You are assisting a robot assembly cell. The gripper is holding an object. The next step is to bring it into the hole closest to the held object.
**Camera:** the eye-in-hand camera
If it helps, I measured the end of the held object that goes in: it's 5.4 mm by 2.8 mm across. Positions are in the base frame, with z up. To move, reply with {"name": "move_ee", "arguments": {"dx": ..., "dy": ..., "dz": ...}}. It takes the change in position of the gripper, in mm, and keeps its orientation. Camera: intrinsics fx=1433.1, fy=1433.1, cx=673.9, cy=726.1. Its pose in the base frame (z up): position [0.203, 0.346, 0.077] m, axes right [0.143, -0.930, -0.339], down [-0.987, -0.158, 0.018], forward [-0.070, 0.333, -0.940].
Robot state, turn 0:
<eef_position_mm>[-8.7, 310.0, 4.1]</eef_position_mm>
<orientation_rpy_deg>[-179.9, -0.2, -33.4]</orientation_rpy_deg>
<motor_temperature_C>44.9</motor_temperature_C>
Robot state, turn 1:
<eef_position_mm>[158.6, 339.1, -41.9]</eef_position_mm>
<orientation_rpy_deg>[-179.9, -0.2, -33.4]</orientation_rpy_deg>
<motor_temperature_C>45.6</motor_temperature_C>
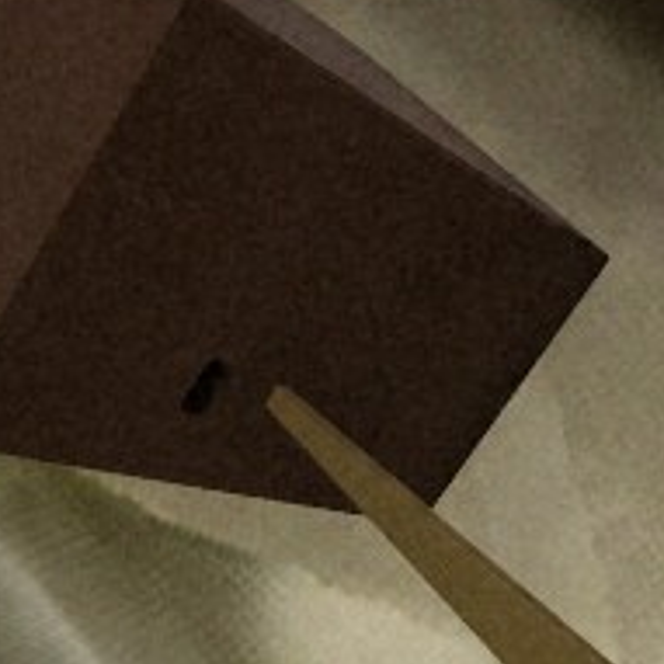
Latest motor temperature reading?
45.6 C
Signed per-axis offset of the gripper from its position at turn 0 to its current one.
[167.3, 29.1, -46.0]
